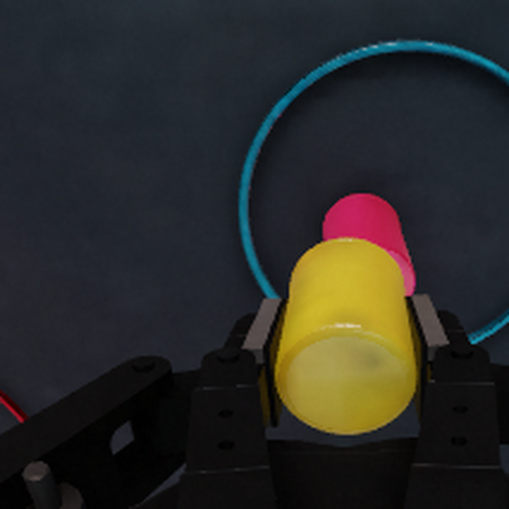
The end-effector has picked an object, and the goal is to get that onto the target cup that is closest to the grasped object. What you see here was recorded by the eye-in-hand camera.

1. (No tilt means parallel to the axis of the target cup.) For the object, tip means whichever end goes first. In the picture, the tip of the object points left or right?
right
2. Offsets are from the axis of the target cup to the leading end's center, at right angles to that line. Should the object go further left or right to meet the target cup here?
right
